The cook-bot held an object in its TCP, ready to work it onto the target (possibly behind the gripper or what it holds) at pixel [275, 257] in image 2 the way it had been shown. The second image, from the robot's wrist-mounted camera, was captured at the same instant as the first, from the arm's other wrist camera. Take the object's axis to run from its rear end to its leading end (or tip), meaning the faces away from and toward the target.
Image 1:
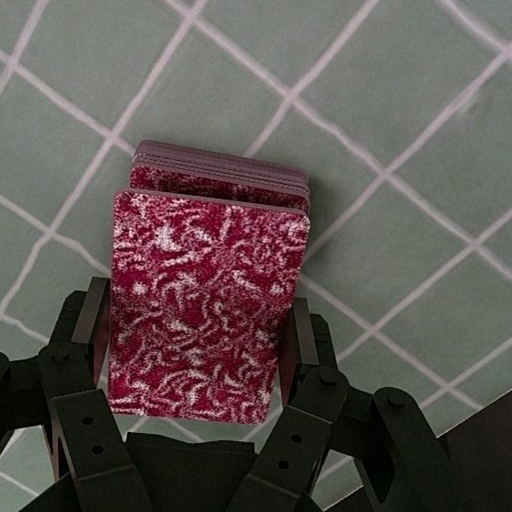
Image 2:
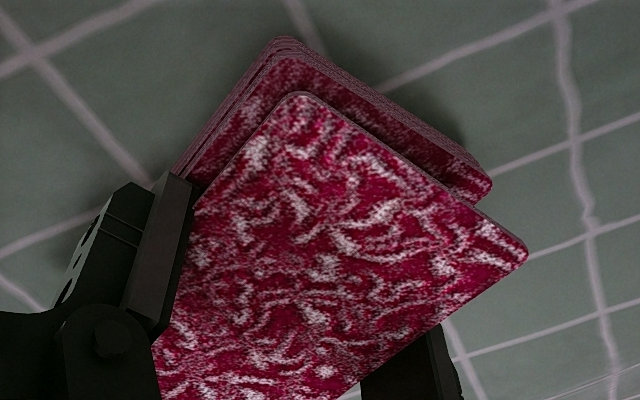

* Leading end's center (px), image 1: [198, 316]
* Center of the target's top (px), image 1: [206, 294]
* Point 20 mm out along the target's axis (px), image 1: [194, 328]
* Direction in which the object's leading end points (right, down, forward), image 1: [0.00, -0.54, 0.84]
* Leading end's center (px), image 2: [281, 304]
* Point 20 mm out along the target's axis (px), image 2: [284, 329]
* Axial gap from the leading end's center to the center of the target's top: 13.4 mm
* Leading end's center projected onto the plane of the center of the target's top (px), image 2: [275, 258]
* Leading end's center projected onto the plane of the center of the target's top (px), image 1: [205, 293]

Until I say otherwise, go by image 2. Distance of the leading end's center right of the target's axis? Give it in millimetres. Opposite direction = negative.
0.1

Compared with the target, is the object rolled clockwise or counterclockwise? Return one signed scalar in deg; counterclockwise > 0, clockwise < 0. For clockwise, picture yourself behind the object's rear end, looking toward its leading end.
-0.2

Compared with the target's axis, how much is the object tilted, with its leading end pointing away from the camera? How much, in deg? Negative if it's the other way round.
5.2

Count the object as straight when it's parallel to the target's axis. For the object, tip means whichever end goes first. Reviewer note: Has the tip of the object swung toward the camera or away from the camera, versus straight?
The tip has swung 5.2° away from the camera.
